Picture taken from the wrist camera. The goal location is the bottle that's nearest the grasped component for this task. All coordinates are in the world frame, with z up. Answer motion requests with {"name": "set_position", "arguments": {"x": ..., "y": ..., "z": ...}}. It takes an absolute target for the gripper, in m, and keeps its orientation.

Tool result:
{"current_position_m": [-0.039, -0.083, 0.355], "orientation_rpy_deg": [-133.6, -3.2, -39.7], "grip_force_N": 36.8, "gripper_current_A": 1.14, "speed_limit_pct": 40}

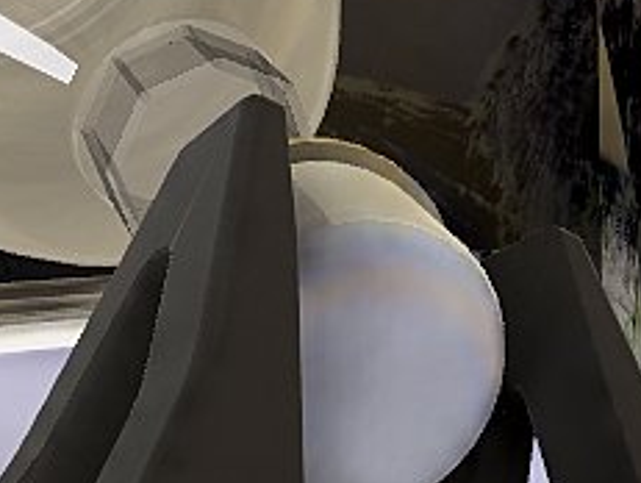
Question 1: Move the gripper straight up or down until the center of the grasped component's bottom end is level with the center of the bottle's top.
{"name": "set_position", "arguments": {"x": -0.039, "y": -0.083, "z": 0.328}}
